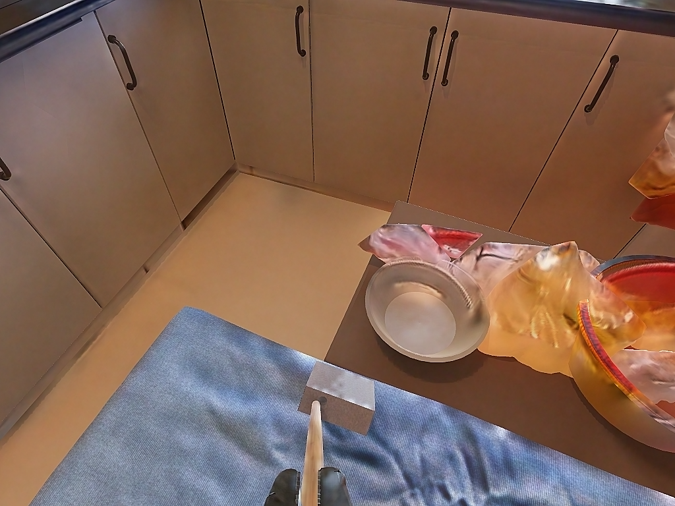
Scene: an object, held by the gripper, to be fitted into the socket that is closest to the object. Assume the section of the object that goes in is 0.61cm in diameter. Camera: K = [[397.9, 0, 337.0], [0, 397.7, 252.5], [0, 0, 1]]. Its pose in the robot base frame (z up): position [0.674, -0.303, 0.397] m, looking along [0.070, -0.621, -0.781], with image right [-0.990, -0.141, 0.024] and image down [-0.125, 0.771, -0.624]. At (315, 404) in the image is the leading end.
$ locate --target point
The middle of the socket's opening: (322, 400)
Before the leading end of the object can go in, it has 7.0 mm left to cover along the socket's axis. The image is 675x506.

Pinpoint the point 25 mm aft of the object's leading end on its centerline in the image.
(315, 410)
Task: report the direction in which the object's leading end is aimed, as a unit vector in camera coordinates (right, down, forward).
[-0.05, 0.22, 0.98]
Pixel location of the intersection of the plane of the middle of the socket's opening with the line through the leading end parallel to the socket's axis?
(317, 400)
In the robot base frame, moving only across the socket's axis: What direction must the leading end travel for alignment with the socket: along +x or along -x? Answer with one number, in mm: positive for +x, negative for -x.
-4.0
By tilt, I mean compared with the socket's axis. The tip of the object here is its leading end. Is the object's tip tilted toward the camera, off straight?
No.
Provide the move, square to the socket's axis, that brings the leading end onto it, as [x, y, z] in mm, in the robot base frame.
[-4.0, -0.2, 0.2]
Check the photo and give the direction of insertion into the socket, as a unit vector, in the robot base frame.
[0.00, -0.66, -0.75]
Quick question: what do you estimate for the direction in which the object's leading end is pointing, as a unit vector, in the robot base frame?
[0.09, -0.43, -0.90]
